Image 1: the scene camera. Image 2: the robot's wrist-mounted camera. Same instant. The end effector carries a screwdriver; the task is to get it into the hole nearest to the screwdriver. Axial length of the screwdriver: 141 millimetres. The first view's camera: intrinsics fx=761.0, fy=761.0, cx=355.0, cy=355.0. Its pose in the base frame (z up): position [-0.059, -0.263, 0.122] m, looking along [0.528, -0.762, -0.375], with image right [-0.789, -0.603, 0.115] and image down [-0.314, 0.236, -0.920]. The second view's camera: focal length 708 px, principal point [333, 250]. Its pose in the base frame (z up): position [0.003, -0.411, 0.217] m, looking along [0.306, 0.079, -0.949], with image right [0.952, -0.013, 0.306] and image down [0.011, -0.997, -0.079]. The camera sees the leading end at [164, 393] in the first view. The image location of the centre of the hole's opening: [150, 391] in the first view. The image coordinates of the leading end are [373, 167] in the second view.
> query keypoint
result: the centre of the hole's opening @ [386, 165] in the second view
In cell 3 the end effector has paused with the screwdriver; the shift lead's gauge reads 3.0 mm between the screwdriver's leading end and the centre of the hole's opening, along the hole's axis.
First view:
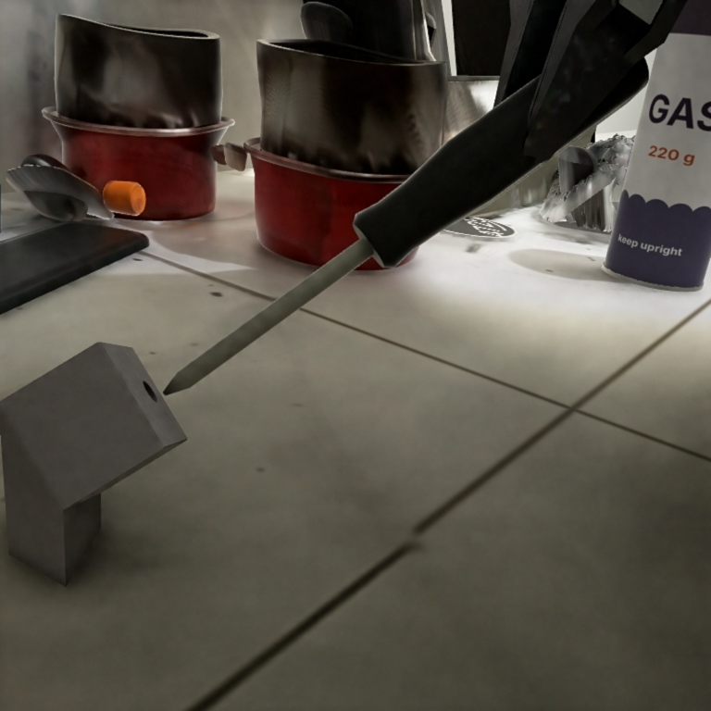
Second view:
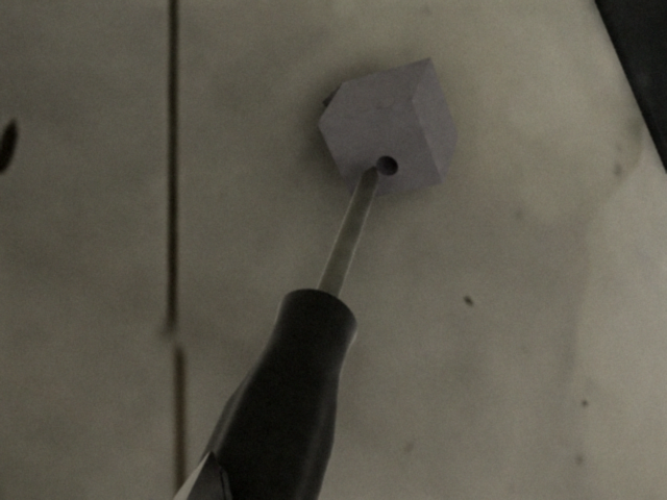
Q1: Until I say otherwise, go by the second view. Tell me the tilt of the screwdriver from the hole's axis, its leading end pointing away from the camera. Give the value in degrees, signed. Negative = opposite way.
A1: 4
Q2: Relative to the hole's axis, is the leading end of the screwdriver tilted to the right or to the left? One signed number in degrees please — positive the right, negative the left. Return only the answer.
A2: -2
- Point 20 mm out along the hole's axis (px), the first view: [220, 349]
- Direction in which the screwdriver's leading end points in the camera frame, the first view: [-0.81, 0.59, -0.01]
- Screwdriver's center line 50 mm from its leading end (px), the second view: [332, 280]
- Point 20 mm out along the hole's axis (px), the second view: [368, 207]
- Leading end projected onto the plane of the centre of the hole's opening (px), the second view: [376, 162]
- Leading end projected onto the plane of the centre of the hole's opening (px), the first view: [153, 400]
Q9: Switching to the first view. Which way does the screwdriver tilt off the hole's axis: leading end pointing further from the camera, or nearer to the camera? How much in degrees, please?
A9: Further, 1°
